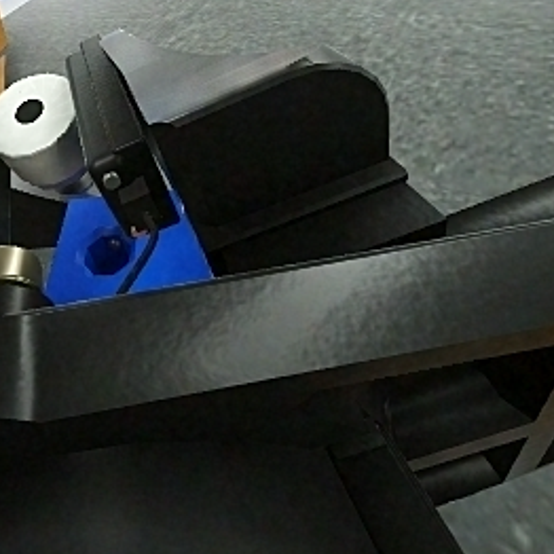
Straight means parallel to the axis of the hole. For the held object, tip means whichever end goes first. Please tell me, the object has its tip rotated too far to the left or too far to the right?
Too far to the right.

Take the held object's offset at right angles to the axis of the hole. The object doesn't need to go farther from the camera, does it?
No, it doesn't.

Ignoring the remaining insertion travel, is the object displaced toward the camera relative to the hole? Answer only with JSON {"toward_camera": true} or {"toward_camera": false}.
{"toward_camera": false}

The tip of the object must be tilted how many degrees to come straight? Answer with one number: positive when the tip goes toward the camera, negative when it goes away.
+16°

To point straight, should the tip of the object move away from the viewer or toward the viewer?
toward

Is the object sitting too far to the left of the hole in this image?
No
